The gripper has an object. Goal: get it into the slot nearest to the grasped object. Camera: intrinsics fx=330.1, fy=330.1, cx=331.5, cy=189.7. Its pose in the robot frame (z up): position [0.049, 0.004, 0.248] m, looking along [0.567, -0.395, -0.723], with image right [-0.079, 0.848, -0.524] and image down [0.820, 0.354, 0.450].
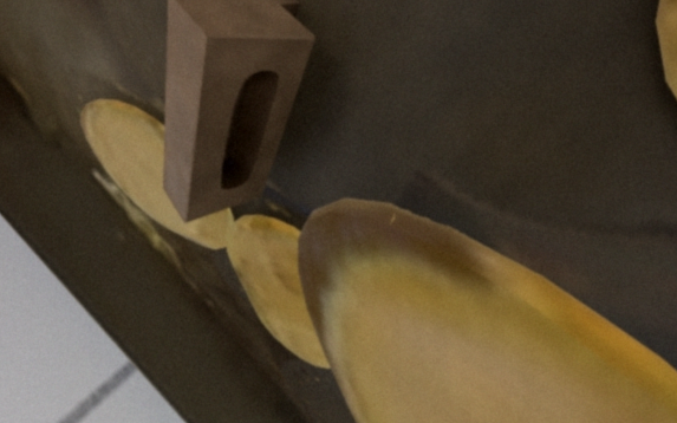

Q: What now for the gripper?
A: Tilt the object's tail end 2.1 degrees right, pivoting on its leading end. Shift the object 5.6 mm farther from the camera. Then slide it straight in.
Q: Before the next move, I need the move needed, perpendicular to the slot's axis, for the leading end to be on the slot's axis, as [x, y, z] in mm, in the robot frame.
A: [4.4, -0.6, -3.4]
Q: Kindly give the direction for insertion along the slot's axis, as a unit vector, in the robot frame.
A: [-0.33, -0.91, -0.25]
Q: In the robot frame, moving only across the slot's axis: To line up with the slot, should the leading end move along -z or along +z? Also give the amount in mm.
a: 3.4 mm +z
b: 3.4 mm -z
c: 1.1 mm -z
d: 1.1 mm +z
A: b
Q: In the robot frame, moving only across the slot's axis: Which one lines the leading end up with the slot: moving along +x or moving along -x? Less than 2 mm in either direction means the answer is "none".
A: +x
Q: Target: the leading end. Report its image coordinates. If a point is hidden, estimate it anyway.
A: [310, 219]
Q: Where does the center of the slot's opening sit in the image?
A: [245, 138]
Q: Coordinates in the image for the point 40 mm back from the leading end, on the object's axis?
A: [429, 379]
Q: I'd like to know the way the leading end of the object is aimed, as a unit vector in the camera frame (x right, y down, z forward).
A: [-0.58, -0.72, 0.38]
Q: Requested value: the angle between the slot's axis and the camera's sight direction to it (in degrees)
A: 53.2 degrees
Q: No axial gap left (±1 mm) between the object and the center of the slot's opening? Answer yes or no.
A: No
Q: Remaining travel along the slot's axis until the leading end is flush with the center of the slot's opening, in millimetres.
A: 33.5 mm
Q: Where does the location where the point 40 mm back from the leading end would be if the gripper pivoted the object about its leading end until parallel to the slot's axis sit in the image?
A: [435, 373]
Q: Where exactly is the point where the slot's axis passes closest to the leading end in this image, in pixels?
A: [315, 225]
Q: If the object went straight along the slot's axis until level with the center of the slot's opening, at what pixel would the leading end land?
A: [237, 128]
